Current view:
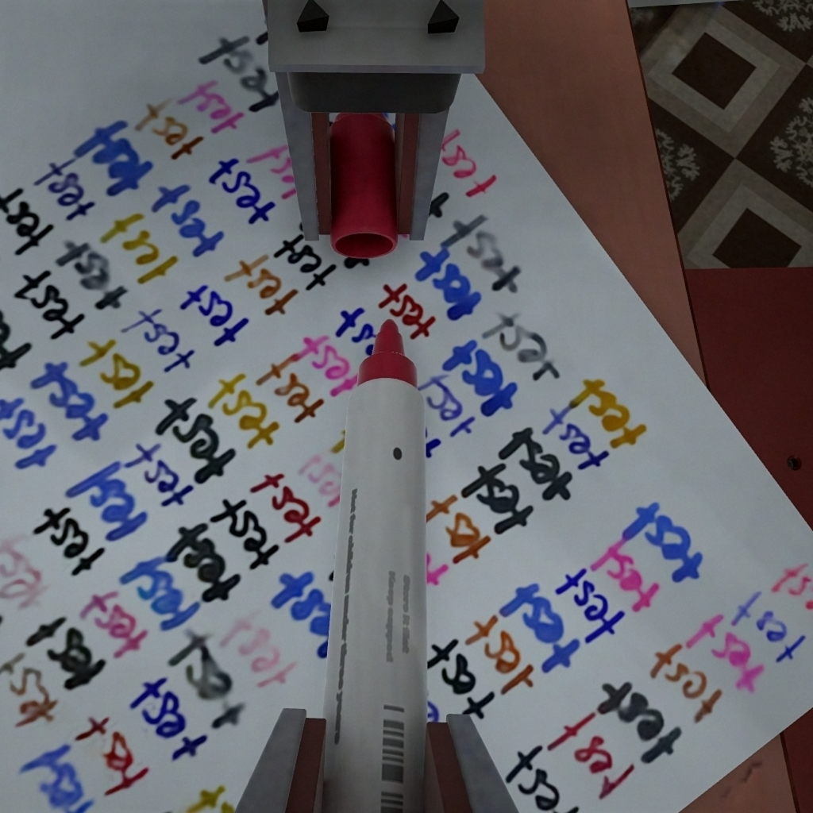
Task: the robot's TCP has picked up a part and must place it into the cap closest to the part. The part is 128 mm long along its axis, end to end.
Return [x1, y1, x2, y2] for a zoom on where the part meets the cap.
[260, 220, 510, 470]
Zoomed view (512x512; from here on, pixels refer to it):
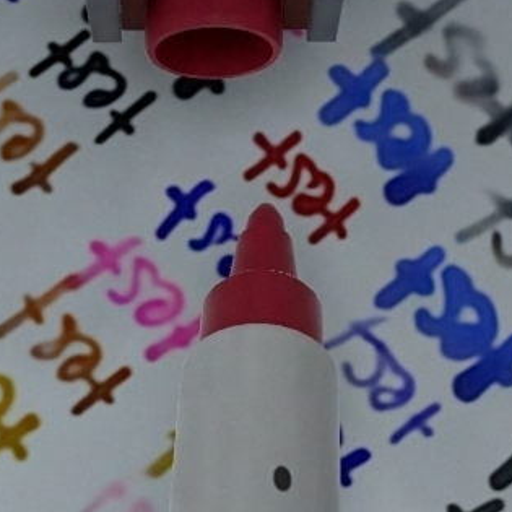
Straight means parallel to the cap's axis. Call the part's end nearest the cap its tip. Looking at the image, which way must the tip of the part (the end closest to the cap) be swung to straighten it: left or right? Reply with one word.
left
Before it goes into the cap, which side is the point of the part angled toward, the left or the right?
It's angled toward the right.
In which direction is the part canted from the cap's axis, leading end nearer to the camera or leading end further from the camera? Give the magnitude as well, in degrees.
Further, 30°
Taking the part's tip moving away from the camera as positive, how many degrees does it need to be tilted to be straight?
-30°
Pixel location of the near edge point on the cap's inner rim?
(212, 27)
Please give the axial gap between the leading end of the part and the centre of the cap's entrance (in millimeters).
19 mm
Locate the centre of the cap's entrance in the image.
(214, 52)
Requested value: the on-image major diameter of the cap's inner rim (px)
118 px
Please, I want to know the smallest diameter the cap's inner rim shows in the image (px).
49 px
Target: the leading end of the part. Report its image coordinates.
(266, 205)
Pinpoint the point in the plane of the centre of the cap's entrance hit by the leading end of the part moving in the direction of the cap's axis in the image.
(261, 50)
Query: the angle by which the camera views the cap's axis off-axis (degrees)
66°
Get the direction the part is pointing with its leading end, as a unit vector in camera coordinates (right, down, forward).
[0.01, -0.74, 0.67]
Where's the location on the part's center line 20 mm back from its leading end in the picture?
(261, 329)
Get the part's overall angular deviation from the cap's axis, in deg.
30°
